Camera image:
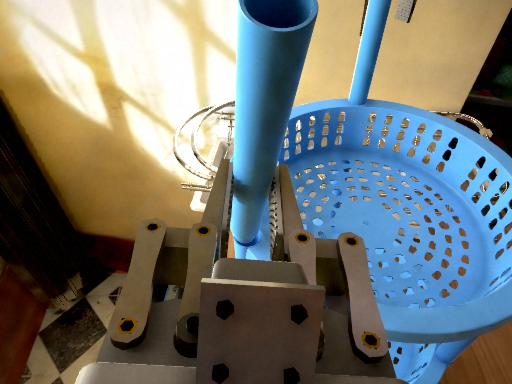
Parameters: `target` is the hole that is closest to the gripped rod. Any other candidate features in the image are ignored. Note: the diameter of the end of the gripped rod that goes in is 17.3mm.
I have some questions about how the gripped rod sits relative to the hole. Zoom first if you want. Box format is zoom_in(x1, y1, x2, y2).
zoom_in(190, 140, 300, 250)
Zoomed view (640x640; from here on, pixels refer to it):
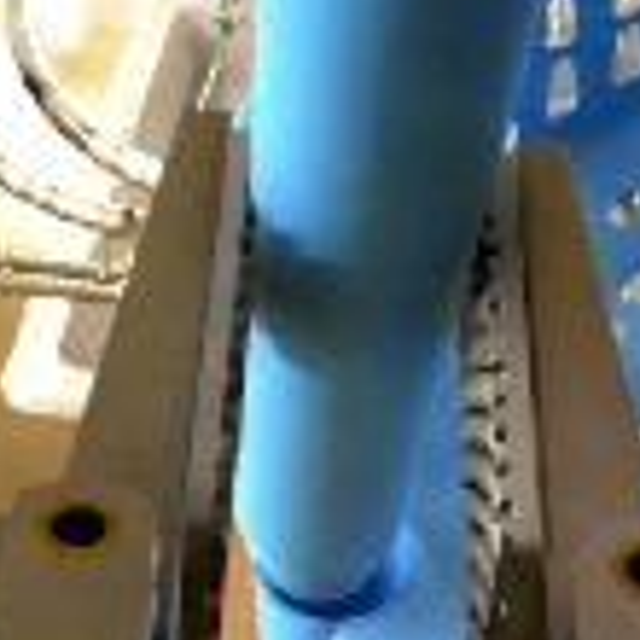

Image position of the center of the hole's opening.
[335, 562]

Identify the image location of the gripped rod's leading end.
[319, 542]

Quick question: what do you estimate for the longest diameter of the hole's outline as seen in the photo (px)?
139

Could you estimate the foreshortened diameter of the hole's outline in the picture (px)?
110

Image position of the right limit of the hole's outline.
[405, 560]

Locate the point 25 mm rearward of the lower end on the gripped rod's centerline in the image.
[327, 486]

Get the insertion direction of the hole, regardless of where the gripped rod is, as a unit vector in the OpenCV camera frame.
[0.00, 0.70, 0.72]

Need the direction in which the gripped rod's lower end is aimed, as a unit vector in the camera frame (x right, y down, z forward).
[-0.07, 0.39, 0.92]

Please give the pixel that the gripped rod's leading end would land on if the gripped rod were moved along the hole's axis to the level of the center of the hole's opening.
[319, 564]

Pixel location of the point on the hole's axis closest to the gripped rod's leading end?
[335, 540]

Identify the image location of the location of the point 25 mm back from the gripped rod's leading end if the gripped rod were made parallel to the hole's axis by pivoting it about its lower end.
[315, 424]

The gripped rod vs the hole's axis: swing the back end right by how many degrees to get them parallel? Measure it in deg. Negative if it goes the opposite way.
-3

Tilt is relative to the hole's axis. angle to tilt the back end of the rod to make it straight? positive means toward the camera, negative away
-21°

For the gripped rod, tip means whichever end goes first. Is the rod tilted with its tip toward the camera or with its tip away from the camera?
It's tilted 21° with its tip away from the camera.

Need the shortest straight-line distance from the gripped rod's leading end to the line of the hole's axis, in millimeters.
2
